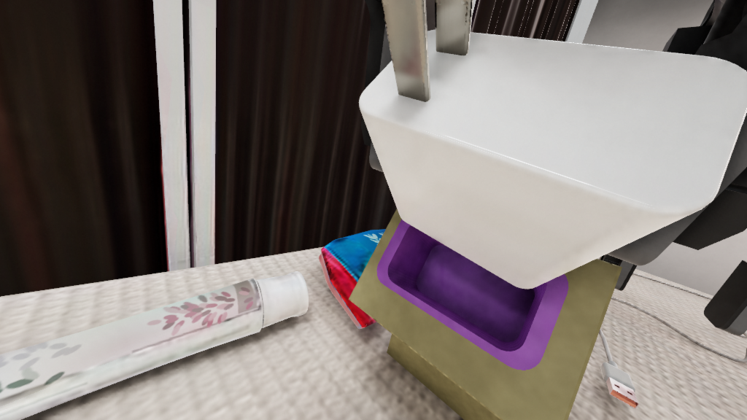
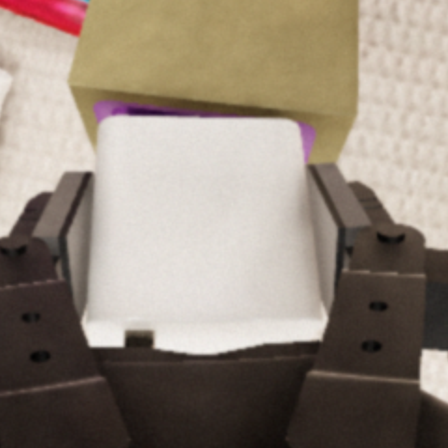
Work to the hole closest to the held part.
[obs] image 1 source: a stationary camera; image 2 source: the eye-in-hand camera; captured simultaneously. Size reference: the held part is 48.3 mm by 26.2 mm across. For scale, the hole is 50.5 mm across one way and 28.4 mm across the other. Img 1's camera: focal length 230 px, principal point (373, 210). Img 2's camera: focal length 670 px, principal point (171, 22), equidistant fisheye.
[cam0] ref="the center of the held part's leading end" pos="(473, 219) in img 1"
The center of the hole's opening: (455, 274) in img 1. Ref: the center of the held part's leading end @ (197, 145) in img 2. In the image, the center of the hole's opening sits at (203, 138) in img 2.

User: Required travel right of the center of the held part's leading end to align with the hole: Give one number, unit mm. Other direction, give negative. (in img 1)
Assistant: -14.8
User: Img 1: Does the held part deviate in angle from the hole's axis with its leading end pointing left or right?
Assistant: left
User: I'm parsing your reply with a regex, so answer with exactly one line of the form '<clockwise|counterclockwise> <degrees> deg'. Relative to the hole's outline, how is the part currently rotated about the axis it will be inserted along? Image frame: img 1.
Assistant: clockwise 5 deg
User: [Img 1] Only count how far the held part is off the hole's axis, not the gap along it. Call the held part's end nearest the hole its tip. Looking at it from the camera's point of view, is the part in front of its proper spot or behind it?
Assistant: behind
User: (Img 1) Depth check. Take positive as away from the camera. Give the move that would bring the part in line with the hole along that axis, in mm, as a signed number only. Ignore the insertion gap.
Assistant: -11.5
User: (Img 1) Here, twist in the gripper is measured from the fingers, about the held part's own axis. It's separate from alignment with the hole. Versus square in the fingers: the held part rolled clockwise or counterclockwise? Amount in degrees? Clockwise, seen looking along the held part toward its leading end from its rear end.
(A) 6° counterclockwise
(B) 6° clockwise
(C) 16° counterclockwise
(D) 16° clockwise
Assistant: B
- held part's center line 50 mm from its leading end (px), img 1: (510, 83)
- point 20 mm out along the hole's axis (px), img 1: (442, 263)
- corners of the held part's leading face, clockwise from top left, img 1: (431, 165), (571, 223), (532, 297), (393, 215)
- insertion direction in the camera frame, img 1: [0.46, 0.39, 0.80]
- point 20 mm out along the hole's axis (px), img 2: (193, 205)
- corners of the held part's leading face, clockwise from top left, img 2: (97, 113), (303, 117), (283, 172), (101, 169)
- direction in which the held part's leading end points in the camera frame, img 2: [0.00, -0.74, 0.68]
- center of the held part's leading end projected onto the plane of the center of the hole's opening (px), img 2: (203, 107)
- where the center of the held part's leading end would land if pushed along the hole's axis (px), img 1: (476, 229)
